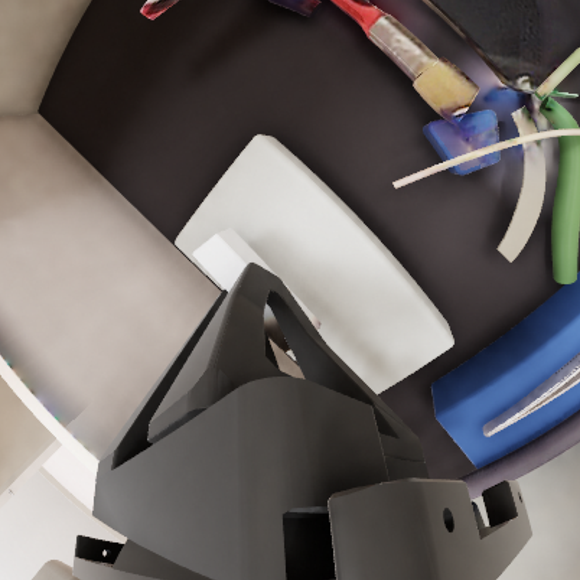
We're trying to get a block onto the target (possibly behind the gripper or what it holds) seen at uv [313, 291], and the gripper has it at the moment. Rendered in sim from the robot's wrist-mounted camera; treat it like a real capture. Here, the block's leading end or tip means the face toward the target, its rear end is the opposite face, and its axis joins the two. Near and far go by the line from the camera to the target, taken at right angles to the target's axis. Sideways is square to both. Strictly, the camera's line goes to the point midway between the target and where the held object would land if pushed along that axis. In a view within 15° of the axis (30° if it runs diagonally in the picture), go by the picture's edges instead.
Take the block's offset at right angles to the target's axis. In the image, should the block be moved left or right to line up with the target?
Right

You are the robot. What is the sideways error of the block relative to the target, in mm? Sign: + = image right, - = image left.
-20 mm

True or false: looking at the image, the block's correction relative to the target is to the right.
True

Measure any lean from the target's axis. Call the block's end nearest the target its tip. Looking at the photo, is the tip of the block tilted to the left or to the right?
To the right.
